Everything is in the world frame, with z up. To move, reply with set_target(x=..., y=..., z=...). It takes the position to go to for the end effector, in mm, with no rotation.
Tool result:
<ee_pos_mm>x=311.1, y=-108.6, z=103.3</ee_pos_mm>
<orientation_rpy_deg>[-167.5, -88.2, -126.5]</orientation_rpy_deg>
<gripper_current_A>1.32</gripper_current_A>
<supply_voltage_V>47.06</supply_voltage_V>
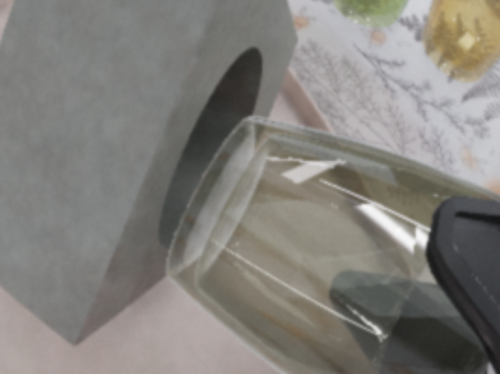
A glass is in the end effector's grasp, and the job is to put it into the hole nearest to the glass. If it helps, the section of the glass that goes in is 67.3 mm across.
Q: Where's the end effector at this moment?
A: x=311.1, y=-108.6, z=103.3

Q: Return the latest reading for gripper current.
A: 1.32 A
